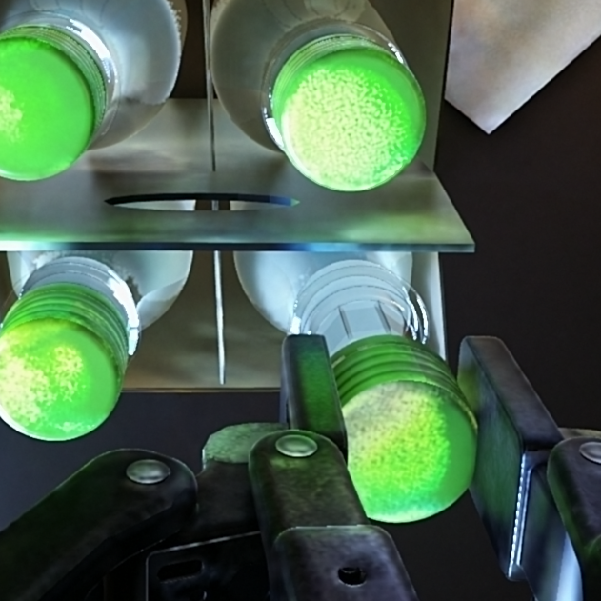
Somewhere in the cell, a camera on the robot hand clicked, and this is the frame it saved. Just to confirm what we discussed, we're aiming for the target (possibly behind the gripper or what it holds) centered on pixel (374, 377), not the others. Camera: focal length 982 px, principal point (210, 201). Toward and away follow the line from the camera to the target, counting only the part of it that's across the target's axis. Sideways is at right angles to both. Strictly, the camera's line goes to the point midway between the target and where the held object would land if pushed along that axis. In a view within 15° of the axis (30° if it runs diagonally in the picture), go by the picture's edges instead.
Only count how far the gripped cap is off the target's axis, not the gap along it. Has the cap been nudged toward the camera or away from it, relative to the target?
Toward it
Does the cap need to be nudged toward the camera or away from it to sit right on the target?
Away from it
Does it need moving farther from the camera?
Yes.
